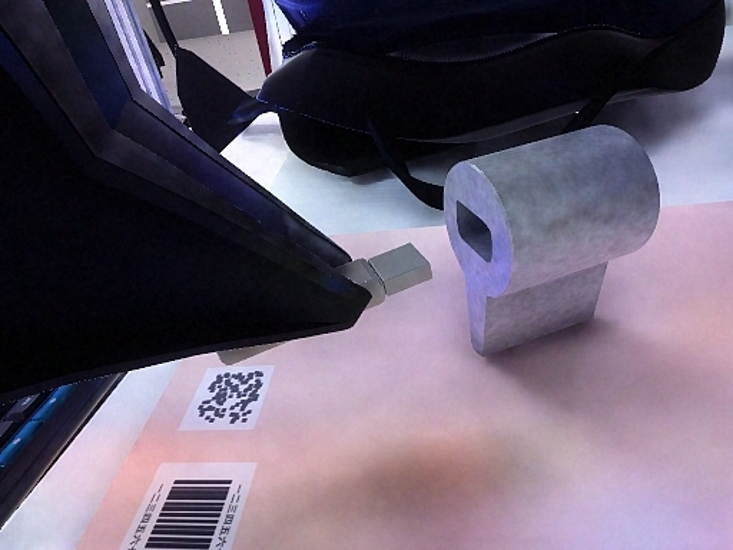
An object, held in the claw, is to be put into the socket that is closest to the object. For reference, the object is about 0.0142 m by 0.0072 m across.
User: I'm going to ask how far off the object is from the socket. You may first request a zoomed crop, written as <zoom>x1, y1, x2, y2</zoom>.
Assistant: <zoom>350, 160, 540, 350</zoom>
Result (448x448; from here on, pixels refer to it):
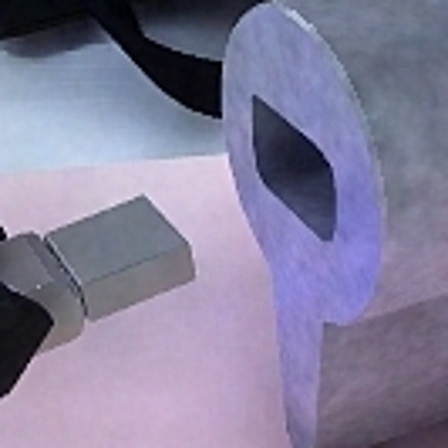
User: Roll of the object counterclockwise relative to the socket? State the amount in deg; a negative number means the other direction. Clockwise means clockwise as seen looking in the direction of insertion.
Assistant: 2
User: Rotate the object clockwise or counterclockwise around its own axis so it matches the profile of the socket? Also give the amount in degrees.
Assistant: clockwise, 2°
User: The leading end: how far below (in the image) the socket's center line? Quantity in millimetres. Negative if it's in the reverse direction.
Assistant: 2.9
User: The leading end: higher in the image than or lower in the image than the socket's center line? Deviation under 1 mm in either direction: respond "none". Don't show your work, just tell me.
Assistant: lower
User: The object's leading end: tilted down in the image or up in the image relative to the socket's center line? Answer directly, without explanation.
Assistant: up
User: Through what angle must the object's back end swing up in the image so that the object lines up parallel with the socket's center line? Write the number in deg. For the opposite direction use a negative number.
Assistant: 5
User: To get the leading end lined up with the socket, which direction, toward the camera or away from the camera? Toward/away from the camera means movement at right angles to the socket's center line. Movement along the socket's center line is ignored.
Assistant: toward
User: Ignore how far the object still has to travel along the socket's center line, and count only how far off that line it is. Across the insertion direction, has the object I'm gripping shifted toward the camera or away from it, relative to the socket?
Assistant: It has shifted away from the camera.
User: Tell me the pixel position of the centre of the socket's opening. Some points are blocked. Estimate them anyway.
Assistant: x=291, y=169
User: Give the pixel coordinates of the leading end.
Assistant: x=170, y=234
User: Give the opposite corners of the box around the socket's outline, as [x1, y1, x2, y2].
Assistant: [251, 94, 336, 242]
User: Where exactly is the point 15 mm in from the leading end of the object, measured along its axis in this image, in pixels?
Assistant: x=37, y=288
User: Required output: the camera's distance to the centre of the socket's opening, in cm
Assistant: 11.6 cm
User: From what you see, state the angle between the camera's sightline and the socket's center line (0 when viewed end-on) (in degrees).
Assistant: 66°
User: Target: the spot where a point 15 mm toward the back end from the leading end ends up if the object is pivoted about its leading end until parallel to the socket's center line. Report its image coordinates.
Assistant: x=34, y=276
